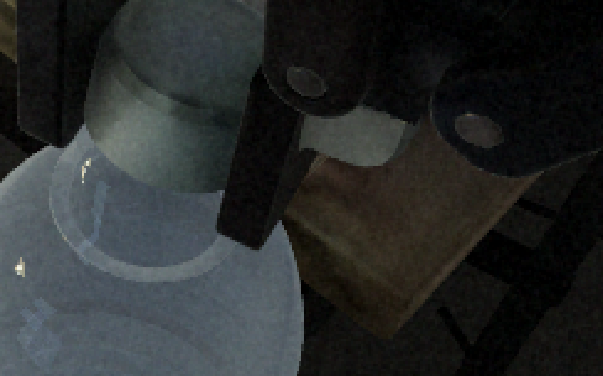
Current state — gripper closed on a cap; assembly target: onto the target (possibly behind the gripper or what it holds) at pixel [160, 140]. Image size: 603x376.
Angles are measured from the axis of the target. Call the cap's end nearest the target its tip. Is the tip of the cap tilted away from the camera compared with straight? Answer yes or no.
no

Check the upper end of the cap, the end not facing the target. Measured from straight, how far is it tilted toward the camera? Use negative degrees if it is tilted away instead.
-7°

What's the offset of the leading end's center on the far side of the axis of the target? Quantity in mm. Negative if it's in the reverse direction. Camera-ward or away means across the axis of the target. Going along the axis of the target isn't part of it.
+1.1

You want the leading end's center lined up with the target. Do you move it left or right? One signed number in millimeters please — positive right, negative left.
-1.7

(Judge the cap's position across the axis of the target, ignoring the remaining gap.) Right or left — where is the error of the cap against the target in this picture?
Right

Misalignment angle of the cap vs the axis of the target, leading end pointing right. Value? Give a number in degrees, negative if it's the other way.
-5

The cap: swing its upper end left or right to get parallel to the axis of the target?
left
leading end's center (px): [177, 122]
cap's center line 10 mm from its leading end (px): [194, 68]
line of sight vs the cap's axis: 49 degrees
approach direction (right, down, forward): [-0.12, 0.49, 0.86]
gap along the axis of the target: 3.1 mm
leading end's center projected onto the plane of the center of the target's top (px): [174, 136]
